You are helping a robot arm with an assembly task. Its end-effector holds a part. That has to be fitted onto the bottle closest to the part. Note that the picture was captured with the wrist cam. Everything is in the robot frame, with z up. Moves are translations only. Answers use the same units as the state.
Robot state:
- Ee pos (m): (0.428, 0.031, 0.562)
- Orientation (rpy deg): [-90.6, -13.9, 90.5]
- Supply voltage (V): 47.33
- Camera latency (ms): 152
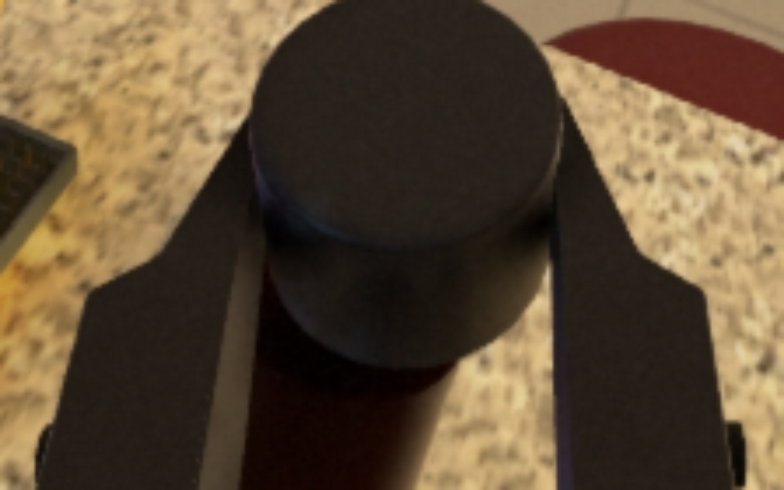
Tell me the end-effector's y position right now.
0.031
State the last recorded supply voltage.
47.33 V
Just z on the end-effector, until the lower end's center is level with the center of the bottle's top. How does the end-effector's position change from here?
(0.000, 0.000, -0.010)
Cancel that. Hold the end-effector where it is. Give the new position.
(0.428, 0.031, 0.562)
